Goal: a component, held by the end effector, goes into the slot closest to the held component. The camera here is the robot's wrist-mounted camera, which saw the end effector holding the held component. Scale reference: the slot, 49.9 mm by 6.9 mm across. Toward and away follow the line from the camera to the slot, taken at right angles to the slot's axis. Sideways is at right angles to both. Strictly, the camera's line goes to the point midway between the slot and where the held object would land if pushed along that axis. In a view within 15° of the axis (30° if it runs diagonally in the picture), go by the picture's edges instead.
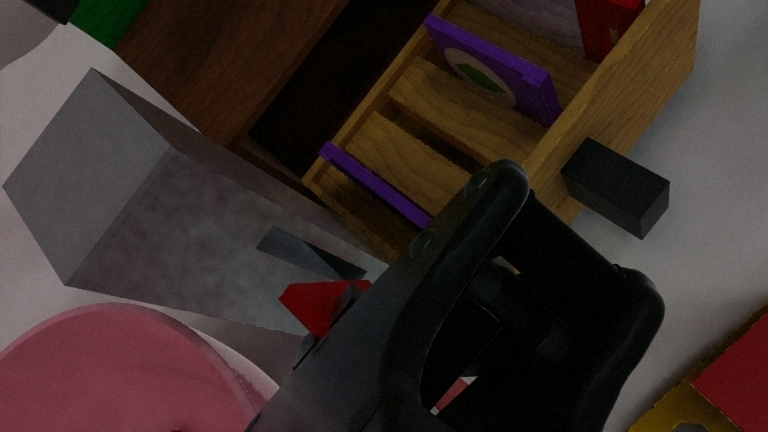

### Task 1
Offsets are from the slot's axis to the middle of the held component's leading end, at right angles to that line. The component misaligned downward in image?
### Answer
Yes
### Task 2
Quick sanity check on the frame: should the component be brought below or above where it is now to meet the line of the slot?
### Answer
Above
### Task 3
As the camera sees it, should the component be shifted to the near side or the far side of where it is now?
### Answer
the near side
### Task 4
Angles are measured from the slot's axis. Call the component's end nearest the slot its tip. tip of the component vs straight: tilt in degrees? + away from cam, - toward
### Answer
-13°
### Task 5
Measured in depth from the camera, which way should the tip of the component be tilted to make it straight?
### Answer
Away from the camera
